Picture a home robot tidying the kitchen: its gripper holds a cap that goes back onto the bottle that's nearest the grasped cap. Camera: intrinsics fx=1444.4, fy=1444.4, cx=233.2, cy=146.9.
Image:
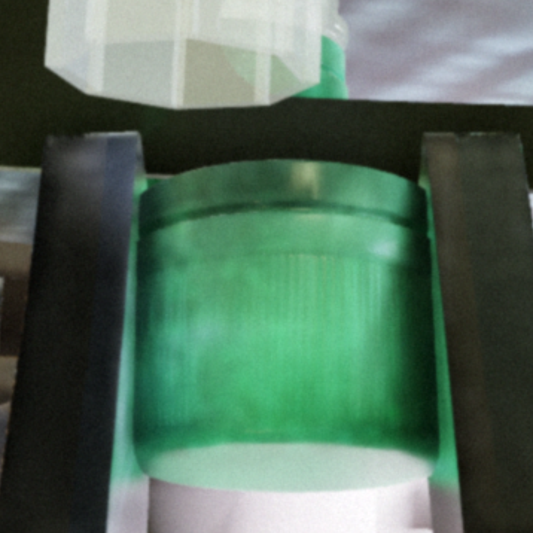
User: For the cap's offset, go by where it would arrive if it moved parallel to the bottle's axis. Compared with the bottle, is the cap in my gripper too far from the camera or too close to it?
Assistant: It's too far from the camera.
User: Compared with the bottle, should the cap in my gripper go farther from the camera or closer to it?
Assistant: It should go closer to the camera.
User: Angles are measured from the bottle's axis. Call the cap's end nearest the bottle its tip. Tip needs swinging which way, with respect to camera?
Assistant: Toward the camera.
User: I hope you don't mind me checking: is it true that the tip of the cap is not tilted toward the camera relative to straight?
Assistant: Yes
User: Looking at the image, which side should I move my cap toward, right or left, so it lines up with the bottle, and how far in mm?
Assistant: Left, 8.4 mm
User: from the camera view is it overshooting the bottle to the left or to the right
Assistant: to the right
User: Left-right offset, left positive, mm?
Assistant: -8.4 mm
